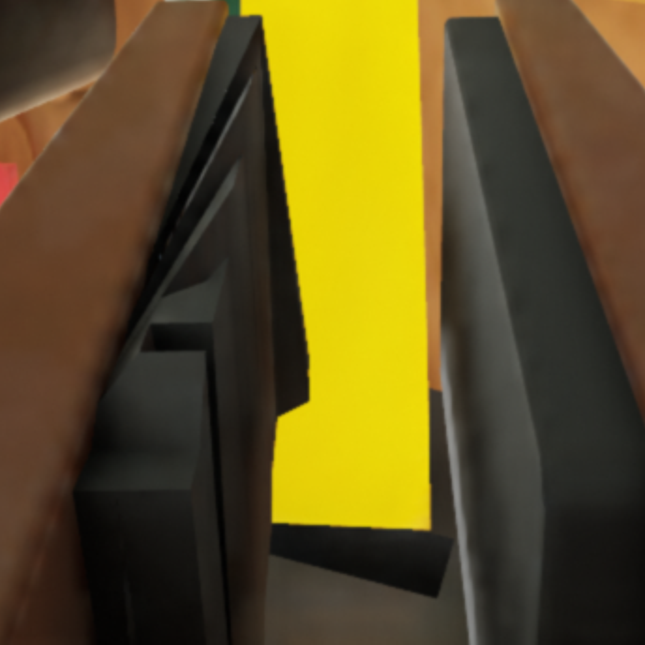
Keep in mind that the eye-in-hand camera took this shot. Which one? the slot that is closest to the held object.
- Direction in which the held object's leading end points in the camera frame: [0.01, 0.90, 0.43]
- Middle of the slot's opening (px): x=340, y=540
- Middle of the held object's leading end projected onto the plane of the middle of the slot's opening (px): x=341, y=576
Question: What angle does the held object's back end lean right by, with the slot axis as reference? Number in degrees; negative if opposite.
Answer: 5
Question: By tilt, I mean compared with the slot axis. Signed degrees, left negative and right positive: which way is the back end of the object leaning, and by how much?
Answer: +5°
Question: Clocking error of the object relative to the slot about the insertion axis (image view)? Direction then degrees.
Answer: CCW 18 deg
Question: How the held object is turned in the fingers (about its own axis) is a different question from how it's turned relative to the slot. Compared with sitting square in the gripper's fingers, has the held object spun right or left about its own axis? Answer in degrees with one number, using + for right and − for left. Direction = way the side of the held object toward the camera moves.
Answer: -1
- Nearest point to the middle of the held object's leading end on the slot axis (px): x=332, y=478
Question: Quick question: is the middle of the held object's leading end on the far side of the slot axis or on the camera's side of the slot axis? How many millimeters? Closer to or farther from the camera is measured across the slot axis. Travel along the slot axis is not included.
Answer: 3 mm to the camera's side
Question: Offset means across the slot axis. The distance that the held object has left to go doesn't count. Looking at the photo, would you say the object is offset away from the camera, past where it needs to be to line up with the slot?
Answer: No
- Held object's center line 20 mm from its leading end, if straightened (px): x=308, y=311
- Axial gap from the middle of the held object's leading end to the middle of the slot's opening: 7 mm
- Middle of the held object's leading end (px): x=333, y=512
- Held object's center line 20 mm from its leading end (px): x=332, y=311
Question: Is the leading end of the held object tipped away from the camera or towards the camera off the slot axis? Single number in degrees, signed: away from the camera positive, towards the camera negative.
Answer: 1
